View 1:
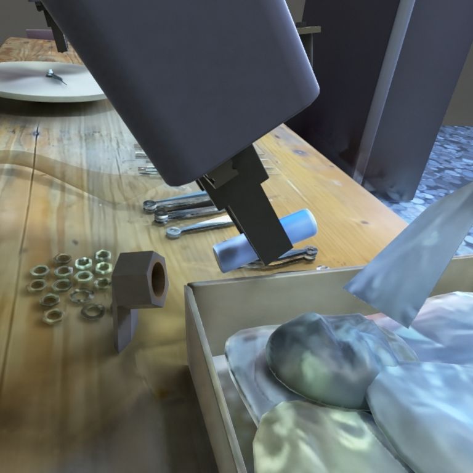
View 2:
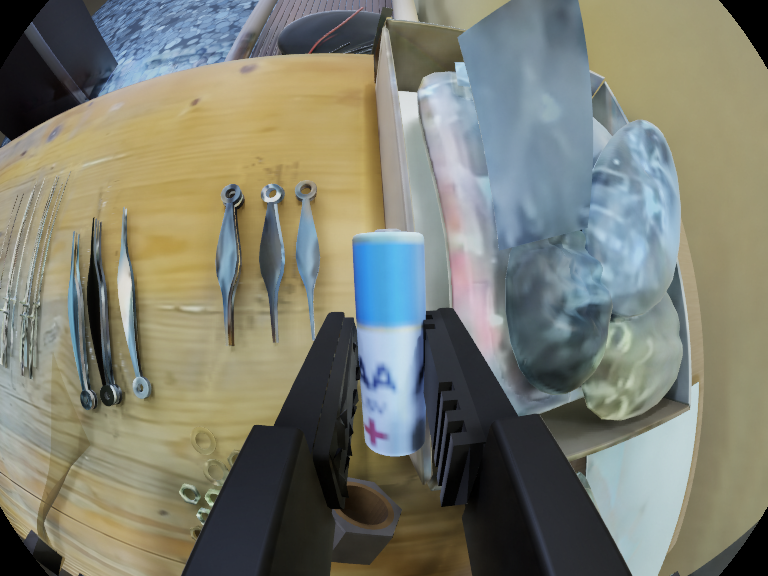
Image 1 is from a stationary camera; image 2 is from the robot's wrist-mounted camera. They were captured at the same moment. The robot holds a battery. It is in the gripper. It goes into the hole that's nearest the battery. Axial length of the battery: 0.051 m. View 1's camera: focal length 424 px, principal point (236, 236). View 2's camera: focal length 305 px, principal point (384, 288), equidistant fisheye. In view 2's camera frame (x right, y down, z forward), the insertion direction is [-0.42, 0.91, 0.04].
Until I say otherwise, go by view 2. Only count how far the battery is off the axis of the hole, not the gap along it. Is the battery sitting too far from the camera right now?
No
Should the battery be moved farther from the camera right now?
Yes
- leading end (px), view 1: (217, 260)
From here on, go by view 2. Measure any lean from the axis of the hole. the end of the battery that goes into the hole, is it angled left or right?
right
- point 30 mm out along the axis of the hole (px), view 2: (404, 433)
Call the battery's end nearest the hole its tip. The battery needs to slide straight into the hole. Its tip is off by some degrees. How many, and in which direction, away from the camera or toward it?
14 degrees, away from the camera.
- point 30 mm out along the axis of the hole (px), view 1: (218, 276)
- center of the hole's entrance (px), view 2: (361, 504)
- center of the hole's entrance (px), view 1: (158, 279)
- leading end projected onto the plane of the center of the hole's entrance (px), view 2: (350, 515)
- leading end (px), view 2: (395, 441)
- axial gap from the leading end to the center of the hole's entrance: 30 mm
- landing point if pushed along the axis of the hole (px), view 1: (157, 264)
